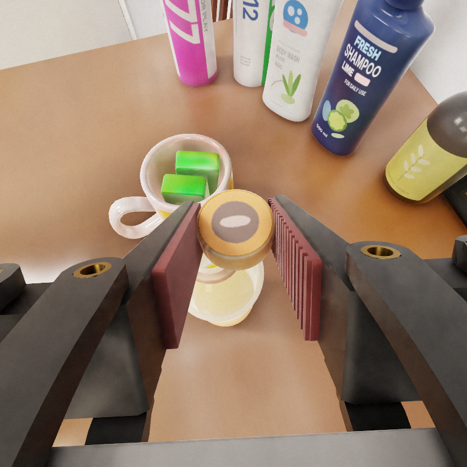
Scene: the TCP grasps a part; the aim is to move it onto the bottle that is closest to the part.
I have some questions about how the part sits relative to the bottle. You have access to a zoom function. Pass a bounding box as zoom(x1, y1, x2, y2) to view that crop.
zoom(140, 170, 330, 360)
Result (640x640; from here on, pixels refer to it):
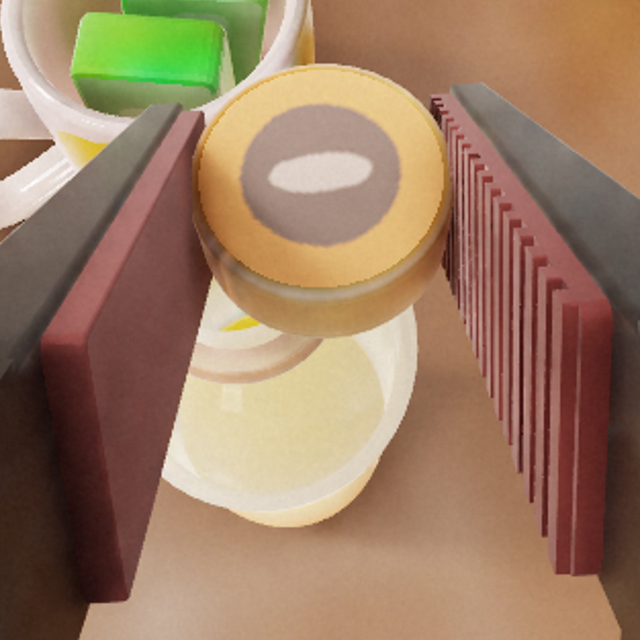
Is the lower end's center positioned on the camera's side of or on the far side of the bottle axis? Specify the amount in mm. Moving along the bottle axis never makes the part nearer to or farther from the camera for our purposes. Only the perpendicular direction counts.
4.2 mm to the camera's side
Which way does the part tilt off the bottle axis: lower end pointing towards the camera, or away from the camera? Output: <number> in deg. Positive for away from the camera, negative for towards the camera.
-5
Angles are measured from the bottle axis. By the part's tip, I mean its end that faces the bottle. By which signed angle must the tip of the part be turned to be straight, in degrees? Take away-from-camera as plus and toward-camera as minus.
+5°
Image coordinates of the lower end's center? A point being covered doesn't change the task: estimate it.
(324, 220)
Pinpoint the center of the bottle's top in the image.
(235, 268)
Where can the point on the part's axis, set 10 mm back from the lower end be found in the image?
(321, 186)
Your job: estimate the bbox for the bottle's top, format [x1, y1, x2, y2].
[132, 172, 339, 372]
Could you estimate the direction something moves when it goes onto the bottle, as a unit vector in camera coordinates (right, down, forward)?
[0.02, 0.36, 0.93]
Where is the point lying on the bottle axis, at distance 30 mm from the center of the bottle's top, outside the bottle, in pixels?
(212, 198)
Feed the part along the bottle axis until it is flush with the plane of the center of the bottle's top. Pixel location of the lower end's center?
(325, 277)
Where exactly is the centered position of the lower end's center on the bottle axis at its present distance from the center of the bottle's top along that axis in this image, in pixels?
(215, 209)
